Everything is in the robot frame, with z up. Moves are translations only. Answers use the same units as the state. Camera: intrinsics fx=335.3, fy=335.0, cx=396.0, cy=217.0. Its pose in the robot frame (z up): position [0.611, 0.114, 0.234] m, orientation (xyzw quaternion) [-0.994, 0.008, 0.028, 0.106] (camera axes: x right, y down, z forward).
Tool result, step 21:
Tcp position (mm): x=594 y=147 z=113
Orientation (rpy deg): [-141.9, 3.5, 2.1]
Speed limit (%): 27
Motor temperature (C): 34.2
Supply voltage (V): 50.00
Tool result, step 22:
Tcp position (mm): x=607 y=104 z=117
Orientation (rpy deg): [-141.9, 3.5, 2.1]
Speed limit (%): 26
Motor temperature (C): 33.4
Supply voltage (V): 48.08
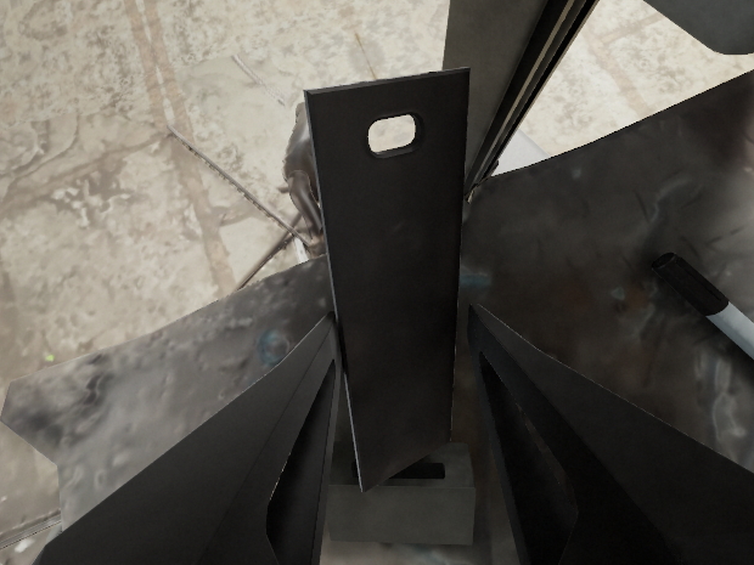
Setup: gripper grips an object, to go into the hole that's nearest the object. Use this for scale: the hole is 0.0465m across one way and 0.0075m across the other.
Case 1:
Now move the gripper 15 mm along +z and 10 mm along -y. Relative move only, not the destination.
x=0 y=-10 z=15
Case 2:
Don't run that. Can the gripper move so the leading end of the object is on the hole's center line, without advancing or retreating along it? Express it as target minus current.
x=-6 y=6 z=-10
